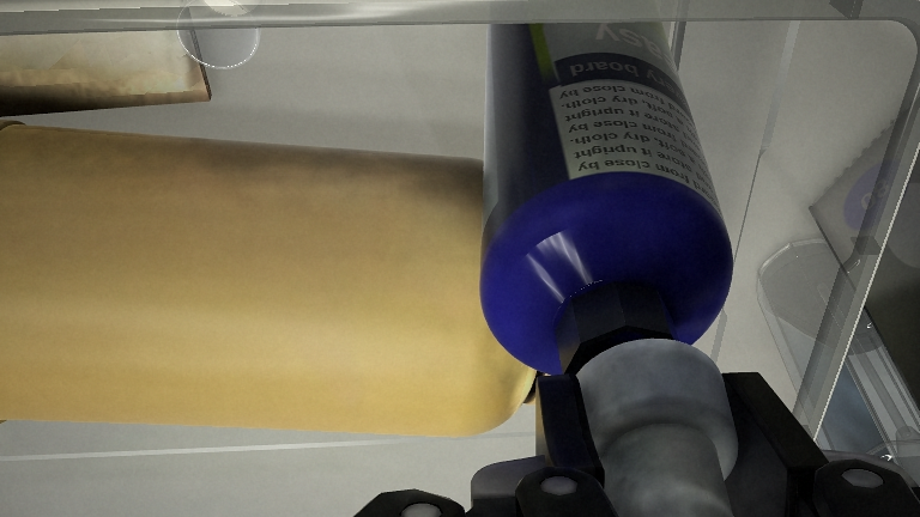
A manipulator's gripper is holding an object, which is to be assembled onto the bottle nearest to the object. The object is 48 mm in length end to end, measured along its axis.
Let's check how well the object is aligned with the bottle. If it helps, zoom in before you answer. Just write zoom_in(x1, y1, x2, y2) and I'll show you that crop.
zoom_in(460, 157, 820, 517)
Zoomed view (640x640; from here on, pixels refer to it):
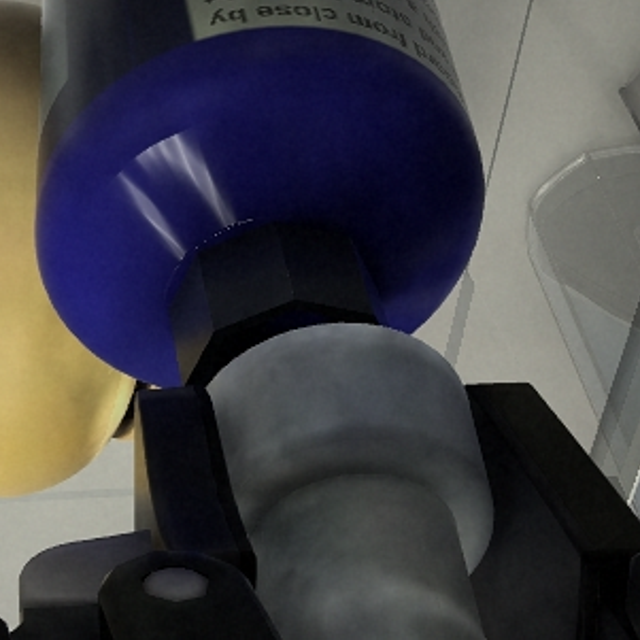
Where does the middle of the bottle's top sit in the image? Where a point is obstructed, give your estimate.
[292, 377]
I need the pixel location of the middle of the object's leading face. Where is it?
[327, 427]
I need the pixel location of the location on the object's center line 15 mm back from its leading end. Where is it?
[355, 539]
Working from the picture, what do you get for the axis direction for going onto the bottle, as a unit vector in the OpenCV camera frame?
[-0.06, -0.64, 0.76]
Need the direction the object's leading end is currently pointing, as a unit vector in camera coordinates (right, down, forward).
[-0.02, -0.57, 0.82]
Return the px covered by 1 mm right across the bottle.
9.7
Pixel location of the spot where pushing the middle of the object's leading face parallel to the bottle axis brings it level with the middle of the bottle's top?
[312, 373]
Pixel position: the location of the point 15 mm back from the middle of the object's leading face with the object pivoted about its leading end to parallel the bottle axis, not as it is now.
[360, 548]
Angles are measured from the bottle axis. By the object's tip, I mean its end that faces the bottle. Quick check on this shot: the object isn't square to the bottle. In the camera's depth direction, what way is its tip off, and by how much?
Away from the camera, 5°
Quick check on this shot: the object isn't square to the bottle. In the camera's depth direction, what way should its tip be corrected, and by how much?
Toward the camera, 5°
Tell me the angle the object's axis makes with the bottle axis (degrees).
5°
